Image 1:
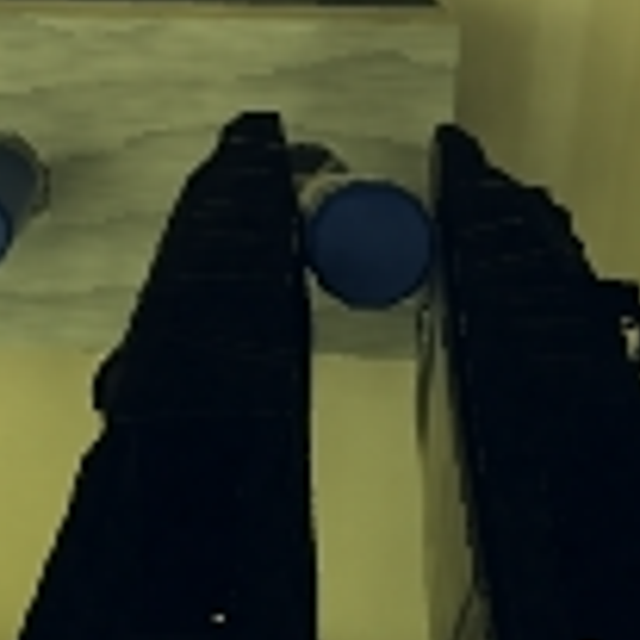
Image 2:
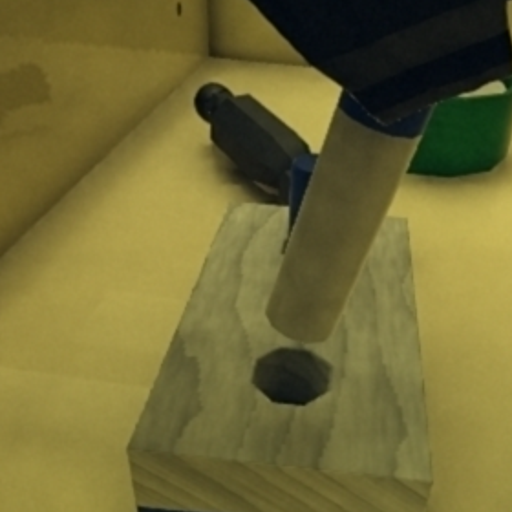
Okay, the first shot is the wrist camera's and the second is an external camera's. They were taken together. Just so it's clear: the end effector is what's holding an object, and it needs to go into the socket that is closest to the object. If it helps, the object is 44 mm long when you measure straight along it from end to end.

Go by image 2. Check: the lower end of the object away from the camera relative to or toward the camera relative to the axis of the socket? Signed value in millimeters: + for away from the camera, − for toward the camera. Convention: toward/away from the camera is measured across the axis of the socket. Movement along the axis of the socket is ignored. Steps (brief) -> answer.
Image 2: leading end at (299, 319), socket at (292, 373)
Image 1: leading end at (336, 219), socket at (305, 193)
Let g be the gap along the axis, d the offset away from image 2's camera, and s the offset to the right in image 2
s ≈ 0.5 mm
In image 2 it looks 6.6 mm out along the axis: 0.71 g + 0.7 d = 6.6
In image 1 it looks 2.6 mm across the axis (right is positive): -0.99 d + 0.1 s = 2.6
Solving: g = 11.8 mm, d = -2.6 mm
=> -2.6
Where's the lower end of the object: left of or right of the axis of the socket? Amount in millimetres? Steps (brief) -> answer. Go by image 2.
Leading end at (299, 319), socket at (292, 373)
Gap along the axis ≈ 11.7 mm
Pushed straight in, it lands at (295, 387)
Its miss has a component of 3.7 px right
Scale that way ≈ 7.43 px/mm
Offset = 3.7 / 7.43 = 0.5 mm
=> right, 0.5 mm
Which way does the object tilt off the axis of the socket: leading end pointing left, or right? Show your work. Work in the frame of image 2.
Leading end at (299, 319)
20 mm back along its center line: (355, 178)
If it were straight, that would be at (309, 169)
The difference has a component of 47.0 px right
At about 9.63 px/mm, that's 47.0 / 9.63 = 4.9 mm
Its rear end leans asin(4.9 / 20) = 14° that way, so its leading end points left
=> left
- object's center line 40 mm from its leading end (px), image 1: (367, 241)
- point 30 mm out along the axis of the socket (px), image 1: (318, 287)
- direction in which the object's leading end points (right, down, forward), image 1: [0.02, 0.02, 1.00]
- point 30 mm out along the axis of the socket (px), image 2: (304, 173)
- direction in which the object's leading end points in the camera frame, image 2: [-0.30, 0.79, 0.54]
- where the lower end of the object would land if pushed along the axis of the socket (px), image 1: (330, 187)
